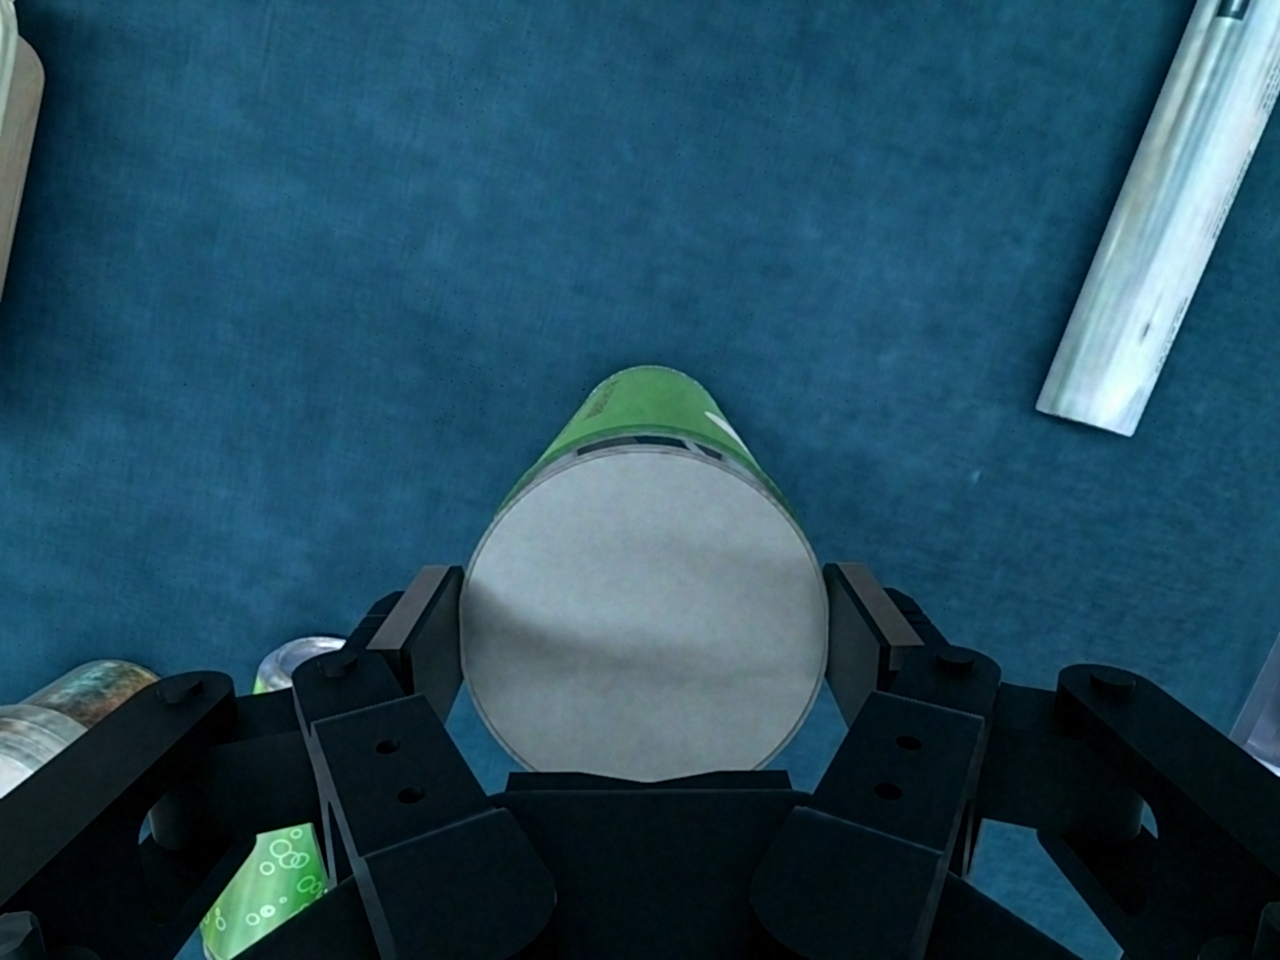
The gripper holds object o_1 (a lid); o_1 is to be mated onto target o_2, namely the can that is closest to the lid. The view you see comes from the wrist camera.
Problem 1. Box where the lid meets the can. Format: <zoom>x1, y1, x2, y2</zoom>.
<zoom>250, 240, 970, 960</zoom>
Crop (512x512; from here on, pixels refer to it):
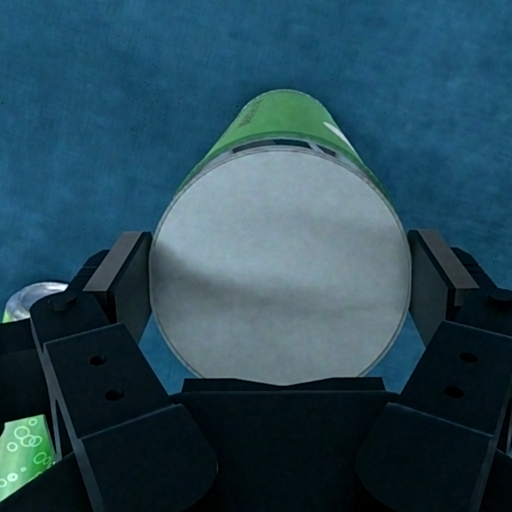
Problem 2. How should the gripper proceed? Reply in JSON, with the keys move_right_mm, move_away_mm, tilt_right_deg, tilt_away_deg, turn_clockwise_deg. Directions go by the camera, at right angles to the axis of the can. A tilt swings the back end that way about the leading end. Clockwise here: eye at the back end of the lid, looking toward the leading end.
{"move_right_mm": 0.0, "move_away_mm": -3.7, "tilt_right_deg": -1, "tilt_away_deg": 5, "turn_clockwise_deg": 0}
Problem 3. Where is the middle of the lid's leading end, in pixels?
[279, 272]
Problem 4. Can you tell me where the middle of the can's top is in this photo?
[280, 253]
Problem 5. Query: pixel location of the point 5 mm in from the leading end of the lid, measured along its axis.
[280, 278]
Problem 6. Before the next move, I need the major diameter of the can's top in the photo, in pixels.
241 px
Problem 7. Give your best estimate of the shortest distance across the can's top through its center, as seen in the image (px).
228 px
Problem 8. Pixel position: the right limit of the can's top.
[401, 257]
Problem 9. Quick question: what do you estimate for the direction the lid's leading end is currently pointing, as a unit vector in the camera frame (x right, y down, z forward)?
[0.00, -0.12, 0.99]
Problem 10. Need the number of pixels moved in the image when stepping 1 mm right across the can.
3.6
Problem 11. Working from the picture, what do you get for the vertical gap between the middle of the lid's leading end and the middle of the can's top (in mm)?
5.1 mm
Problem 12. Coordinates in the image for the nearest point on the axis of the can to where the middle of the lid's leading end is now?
[280, 259]
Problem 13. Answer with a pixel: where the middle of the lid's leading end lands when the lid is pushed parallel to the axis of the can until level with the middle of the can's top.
[280, 265]
